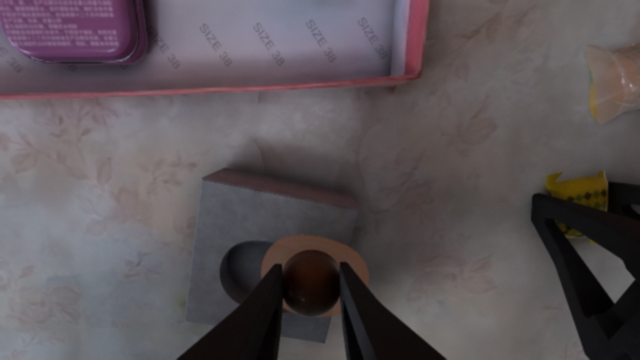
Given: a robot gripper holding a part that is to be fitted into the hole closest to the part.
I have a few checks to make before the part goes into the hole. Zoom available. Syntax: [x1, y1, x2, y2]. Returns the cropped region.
[130, 40, 450, 360]
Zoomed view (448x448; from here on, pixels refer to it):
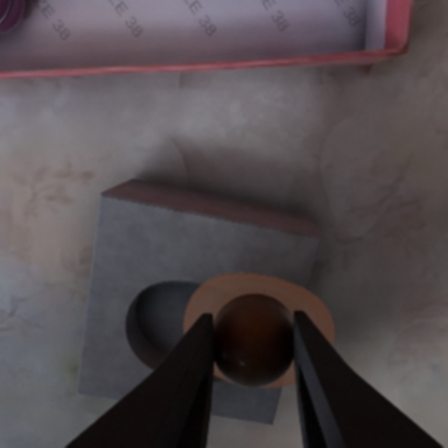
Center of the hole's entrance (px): (196, 331)
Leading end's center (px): (259, 328)
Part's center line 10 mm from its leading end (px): (259, 345)
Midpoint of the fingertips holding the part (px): (253, 327)
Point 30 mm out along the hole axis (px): (178, 395)
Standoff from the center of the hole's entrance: 10.4 mm
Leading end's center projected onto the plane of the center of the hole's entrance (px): (259, 311)
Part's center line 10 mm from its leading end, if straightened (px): (259, 347)

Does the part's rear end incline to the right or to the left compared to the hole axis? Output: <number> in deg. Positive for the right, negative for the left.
-1

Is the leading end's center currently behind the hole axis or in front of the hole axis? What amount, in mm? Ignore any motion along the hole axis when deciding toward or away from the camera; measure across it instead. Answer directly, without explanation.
11.0 mm in front

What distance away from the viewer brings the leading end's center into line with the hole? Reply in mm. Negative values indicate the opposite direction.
11.0

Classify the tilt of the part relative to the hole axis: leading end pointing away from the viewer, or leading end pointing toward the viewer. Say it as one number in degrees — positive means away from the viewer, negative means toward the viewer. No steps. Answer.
4

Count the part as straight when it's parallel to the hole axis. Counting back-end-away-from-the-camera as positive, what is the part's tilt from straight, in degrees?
-4 degrees
